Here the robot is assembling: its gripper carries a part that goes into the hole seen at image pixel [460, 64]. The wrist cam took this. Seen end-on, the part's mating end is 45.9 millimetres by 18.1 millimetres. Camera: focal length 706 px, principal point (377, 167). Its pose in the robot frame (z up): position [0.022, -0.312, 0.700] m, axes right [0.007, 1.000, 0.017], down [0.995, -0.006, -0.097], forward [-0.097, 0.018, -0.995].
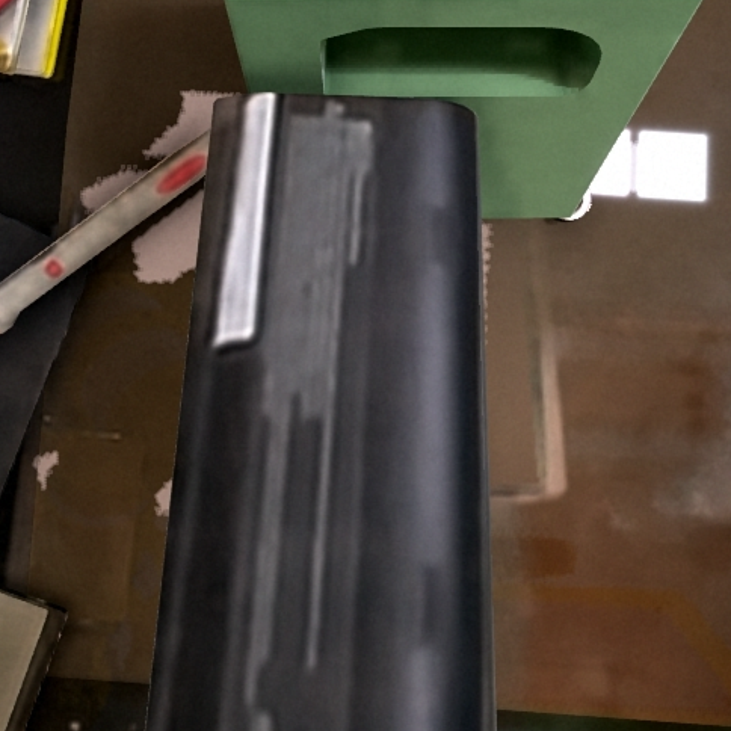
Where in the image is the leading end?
(349, 114)
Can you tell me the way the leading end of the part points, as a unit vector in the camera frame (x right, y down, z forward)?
[0.02, -0.94, 0.34]
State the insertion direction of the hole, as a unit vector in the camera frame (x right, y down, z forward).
[-0.01, -0.88, 0.48]
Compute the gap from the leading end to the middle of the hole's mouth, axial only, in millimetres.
3.5 mm
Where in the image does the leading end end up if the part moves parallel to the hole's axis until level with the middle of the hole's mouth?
(349, 98)
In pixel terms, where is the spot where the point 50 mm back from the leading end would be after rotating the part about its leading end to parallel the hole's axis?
(347, 407)
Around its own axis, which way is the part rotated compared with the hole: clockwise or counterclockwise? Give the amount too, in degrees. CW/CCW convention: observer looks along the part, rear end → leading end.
Clockwise, 1°
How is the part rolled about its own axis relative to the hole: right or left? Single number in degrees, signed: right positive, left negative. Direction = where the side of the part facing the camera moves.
1
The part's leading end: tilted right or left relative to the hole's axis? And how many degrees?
Right, 2°
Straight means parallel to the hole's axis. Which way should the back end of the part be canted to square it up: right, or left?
It should be canted right.
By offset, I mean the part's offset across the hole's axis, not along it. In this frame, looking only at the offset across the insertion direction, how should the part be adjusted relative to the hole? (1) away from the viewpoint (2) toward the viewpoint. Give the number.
2
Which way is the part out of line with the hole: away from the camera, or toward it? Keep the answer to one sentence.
It is out of line away from the camera.
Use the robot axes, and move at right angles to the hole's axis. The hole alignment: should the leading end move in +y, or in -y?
+y
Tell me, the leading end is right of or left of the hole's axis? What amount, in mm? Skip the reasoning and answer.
Left, 19.5 mm
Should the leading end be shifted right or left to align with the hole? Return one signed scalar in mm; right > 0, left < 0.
19.5
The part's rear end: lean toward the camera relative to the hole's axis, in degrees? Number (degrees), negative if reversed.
-9
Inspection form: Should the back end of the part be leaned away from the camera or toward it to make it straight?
The back end should be leaned 9° toward the camera.
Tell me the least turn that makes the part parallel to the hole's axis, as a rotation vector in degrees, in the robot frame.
[-1, -9, 2]
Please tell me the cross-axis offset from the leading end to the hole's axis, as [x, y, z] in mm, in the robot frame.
[-3.9, 18.9, 9.1]
